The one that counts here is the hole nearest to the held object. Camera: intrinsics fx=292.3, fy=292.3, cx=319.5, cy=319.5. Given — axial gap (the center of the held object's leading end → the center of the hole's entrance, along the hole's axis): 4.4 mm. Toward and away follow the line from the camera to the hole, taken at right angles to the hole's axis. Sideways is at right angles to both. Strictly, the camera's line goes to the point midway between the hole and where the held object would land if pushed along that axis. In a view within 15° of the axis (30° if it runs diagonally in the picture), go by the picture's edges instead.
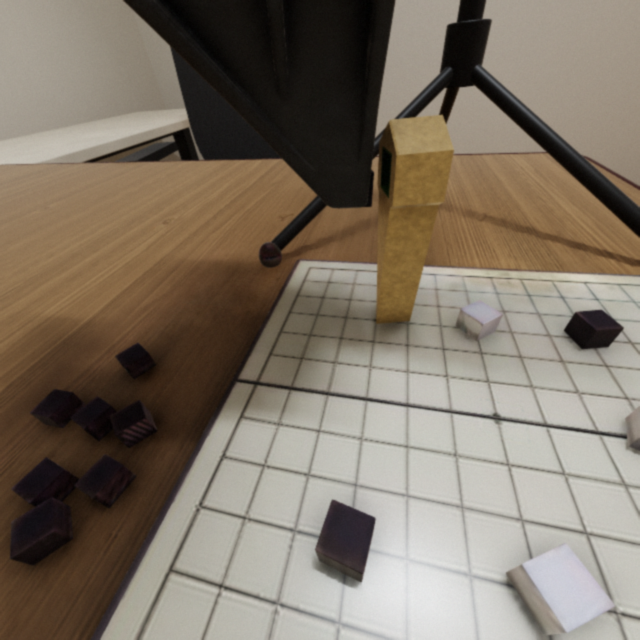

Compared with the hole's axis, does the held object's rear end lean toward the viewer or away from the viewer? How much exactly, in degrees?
0 degrees

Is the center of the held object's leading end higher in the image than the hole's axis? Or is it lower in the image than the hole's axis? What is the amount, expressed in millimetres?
3.5 mm lower

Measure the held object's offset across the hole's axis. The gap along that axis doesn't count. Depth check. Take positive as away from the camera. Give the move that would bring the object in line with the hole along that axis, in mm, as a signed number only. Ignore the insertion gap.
-3.3

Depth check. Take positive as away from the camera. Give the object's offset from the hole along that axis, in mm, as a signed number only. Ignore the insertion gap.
+3.3

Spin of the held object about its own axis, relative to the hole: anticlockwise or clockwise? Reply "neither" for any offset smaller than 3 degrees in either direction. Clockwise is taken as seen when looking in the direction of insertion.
neither
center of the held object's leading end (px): [370, 185]
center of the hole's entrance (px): [385, 171]
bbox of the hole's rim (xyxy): [380, 148, 391, 195]
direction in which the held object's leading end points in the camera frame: [1.00, -0.06, 0.01]
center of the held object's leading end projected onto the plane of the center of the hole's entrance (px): [383, 184]
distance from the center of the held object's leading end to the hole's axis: 4.8 mm
